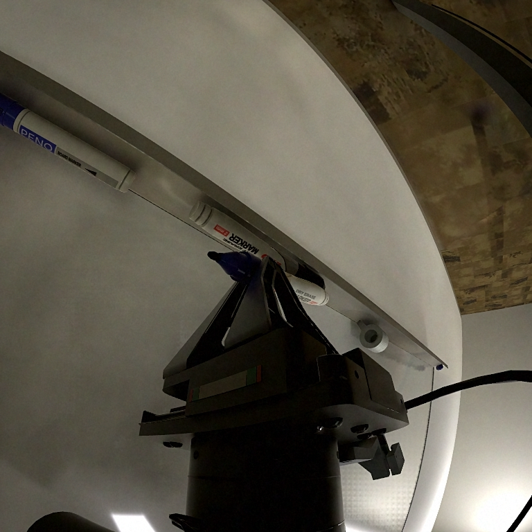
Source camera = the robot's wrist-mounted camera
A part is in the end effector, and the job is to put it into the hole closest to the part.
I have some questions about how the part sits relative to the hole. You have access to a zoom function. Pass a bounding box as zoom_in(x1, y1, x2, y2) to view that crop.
zoom_in(280, 230, 410, 360)
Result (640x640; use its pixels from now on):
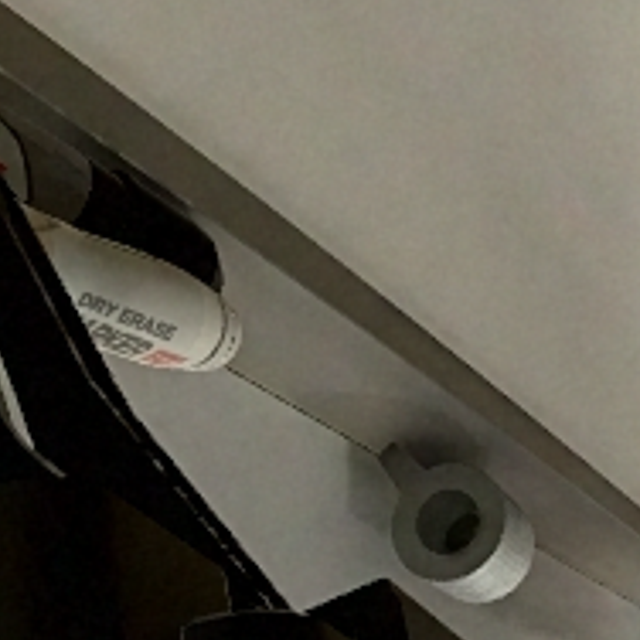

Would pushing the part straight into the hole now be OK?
Not yet. Tilt the part's back end 10.4 degrees up in the image, pivoting on its leading end. Then push it straight in.
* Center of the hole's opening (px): [447, 521]
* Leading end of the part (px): [209, 334]
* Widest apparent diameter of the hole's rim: 68 px
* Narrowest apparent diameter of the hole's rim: 61 px
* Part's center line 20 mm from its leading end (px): [156, 314]
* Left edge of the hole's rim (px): [416, 529]
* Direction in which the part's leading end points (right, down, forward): [0.61, 0.27, 0.75]
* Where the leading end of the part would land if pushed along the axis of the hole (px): [448, 521]
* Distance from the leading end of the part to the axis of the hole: 0.1 mm
